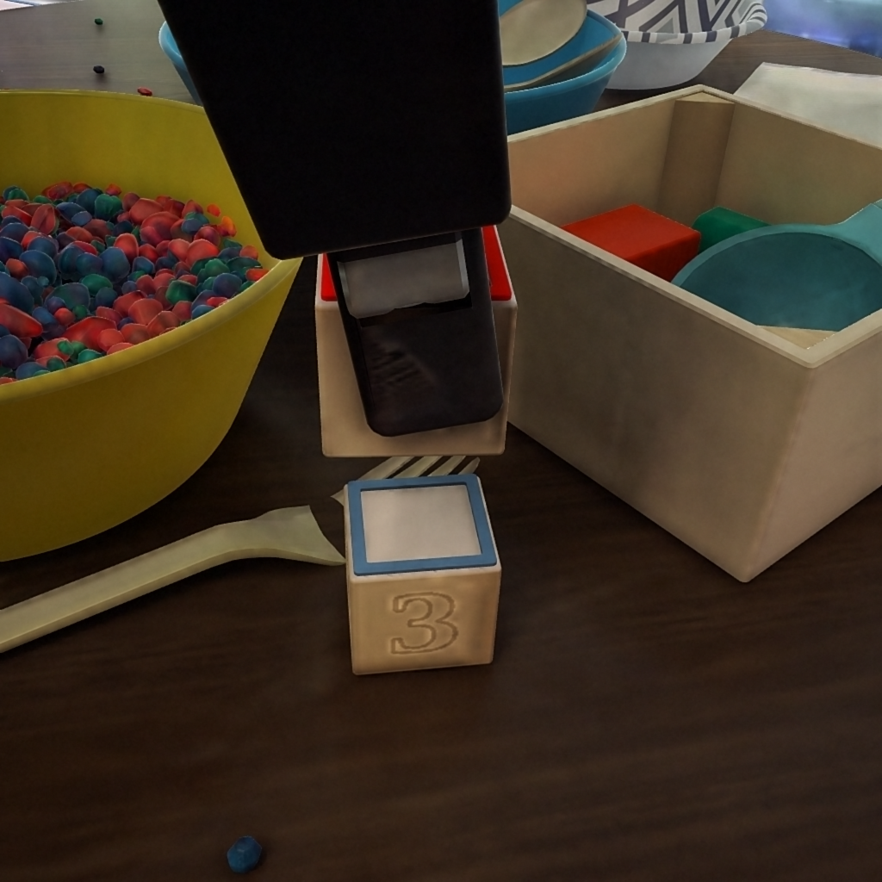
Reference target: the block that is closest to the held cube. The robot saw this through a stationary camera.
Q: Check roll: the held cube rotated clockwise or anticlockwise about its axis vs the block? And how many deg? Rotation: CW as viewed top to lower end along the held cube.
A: 3° clockwise
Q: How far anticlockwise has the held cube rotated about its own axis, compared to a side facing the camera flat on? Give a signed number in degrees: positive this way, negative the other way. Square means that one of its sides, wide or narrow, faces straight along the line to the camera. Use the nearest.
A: 3
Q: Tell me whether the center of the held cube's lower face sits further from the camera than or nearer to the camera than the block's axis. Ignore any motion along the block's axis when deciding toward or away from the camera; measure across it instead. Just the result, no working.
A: Nearer
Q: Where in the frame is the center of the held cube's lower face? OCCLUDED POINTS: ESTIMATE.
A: (409, 406)
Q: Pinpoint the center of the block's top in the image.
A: (419, 519)
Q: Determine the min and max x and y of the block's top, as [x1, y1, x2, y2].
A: [345, 472, 499, 573]
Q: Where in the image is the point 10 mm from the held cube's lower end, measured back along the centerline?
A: (410, 358)
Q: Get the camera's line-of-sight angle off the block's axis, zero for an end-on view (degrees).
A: 48
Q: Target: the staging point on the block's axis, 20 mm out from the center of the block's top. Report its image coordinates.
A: (420, 442)
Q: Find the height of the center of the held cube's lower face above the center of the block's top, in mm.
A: 34.6
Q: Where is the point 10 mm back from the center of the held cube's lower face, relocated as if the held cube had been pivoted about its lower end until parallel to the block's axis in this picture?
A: (410, 358)
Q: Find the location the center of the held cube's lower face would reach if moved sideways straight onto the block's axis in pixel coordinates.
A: (421, 379)
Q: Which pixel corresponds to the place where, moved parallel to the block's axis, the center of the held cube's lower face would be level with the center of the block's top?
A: (408, 548)
